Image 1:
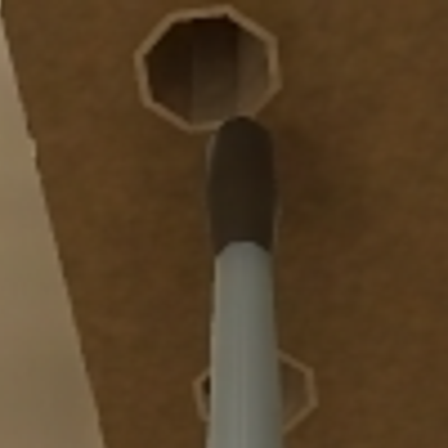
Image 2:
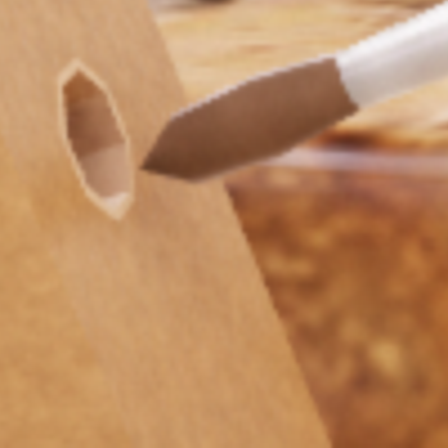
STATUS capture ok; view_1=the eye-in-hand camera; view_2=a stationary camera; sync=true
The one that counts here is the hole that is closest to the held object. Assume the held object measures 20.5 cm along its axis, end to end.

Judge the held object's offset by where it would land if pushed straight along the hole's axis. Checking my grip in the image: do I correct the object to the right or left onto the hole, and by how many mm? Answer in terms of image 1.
Left, 2.7 mm
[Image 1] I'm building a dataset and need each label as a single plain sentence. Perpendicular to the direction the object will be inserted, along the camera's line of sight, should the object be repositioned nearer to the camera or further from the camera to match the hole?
It should be repositioned nearer to the camera.
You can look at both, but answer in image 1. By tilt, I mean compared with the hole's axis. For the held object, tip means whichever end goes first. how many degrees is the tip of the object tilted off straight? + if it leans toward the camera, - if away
-4°
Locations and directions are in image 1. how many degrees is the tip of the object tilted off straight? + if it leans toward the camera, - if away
-4°
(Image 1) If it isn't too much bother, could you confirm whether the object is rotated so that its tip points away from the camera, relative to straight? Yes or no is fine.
Yes
